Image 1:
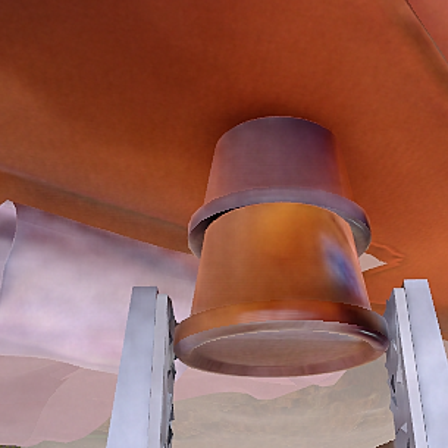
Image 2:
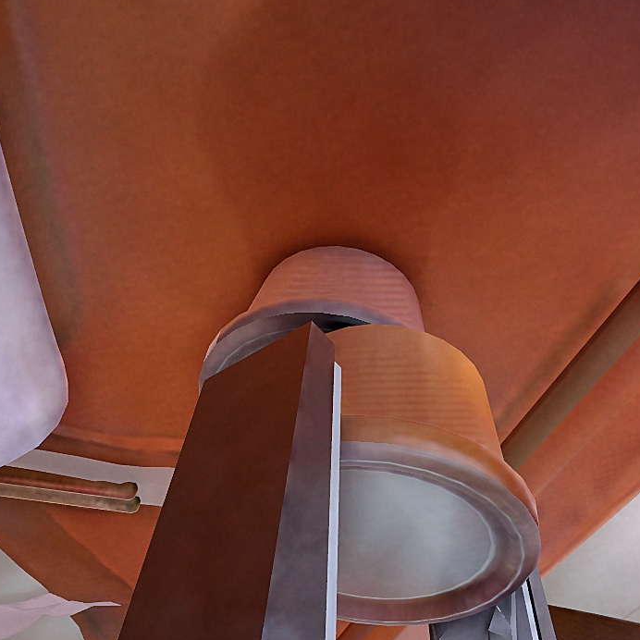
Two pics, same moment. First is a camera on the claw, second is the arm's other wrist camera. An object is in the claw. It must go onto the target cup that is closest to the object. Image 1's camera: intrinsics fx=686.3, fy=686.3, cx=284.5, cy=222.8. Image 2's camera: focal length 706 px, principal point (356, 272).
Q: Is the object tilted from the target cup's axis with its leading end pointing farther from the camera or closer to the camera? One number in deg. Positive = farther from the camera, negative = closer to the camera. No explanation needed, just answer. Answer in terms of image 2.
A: -1
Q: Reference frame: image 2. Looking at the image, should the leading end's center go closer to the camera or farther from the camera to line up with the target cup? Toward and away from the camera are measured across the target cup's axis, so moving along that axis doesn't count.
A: farther
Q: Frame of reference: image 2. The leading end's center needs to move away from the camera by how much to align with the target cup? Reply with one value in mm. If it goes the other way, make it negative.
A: +8.7
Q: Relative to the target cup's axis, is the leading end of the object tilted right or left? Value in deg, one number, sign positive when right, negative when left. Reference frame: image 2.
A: 0
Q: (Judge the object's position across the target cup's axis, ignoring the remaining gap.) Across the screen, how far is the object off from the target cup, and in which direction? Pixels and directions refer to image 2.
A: 9.1 mm to the right
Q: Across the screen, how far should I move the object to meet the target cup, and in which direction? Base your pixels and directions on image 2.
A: 9.1 mm to the left
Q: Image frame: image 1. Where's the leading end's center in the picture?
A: (277, 232)
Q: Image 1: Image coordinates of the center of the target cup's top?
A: (280, 248)
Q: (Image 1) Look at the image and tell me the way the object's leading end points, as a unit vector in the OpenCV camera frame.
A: [-0.03, -0.91, 0.42]
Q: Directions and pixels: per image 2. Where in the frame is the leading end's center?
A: (384, 392)
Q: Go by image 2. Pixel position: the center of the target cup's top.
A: (322, 412)
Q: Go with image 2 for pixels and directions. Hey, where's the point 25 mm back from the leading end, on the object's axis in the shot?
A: (370, 546)
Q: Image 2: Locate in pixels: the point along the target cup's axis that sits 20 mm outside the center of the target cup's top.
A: (304, 523)
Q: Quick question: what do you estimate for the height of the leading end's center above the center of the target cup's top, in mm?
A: 1.9 mm
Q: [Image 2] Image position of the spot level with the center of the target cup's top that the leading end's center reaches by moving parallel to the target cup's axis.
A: (385, 382)
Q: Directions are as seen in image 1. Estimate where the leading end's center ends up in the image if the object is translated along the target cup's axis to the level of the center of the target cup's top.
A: (277, 223)
